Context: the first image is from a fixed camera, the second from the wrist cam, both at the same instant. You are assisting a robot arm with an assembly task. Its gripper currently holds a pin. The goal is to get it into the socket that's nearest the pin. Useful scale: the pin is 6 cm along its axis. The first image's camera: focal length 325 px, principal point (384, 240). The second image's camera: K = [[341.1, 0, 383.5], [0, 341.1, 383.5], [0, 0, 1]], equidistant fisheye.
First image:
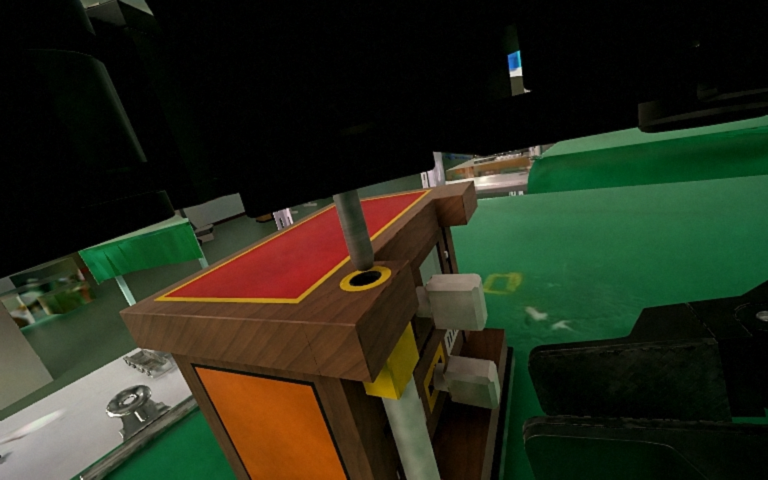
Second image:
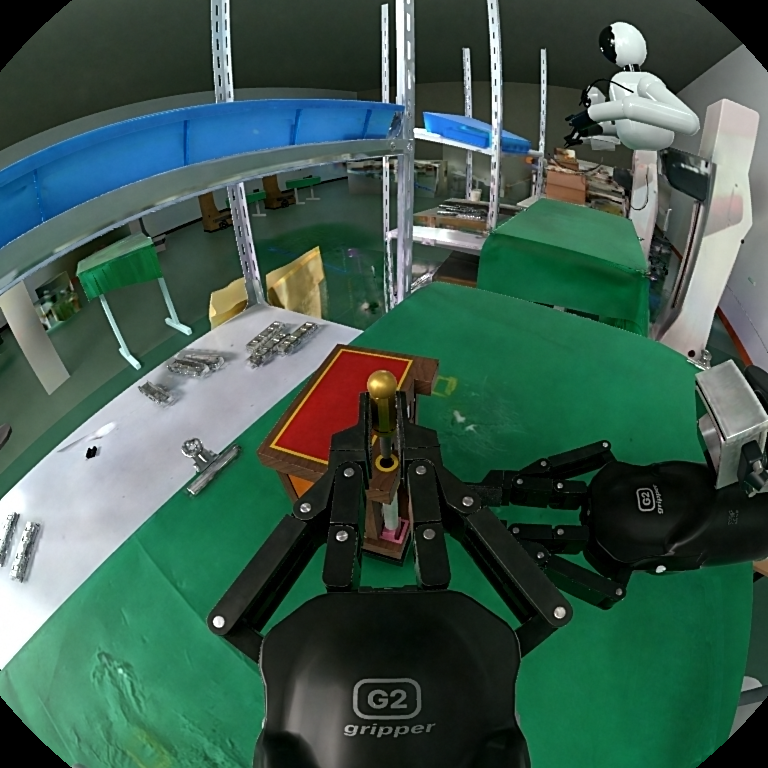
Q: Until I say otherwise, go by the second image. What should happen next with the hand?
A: Shift the pin 3.2 mm nearer to the camera. Then push it straight in.
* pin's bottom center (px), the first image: (365, 268)
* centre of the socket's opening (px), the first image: (365, 278)
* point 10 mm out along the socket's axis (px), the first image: (354, 240)
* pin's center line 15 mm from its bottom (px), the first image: (350, 212)
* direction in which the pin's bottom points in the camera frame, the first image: [0.23, 0.93, 0.28]
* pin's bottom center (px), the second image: (386, 456)
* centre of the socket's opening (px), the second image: (386, 462)
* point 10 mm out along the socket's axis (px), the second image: (386, 451)
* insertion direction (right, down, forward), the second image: [0.05, 0.76, 0.64]
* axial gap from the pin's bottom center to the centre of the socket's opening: 1.1 mm
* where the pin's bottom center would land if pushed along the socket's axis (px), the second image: (386, 457)
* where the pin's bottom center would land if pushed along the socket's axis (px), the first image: (366, 272)
